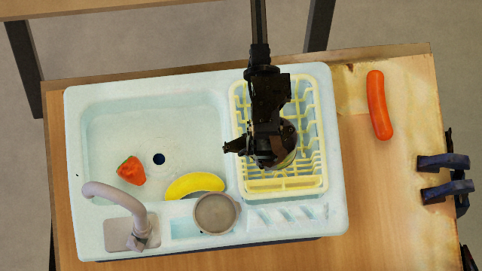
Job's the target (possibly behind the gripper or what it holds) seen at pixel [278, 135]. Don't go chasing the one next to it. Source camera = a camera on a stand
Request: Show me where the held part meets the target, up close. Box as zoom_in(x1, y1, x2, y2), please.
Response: zoom_in(120, 31, 360, 271)
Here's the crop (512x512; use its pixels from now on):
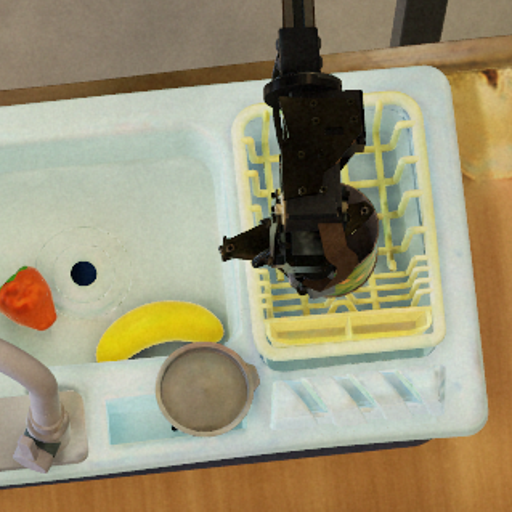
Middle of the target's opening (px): (338, 222)
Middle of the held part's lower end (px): (328, 251)
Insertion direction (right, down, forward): [-0.02, 0.28, 0.96]
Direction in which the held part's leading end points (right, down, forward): [-0.01, 0.29, 0.96]
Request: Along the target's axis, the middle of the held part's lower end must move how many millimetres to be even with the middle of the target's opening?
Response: Unclear from this far: probably 0 to 234 mm. A closer look would help.
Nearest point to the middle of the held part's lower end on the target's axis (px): (338, 221)
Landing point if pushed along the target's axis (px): (328, 252)
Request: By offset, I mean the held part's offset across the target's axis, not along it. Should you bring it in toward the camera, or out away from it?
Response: Out away from it
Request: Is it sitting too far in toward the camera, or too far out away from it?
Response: Too far in toward the camera
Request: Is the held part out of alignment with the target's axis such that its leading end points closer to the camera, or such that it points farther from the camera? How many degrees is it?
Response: Closer, 0.3°
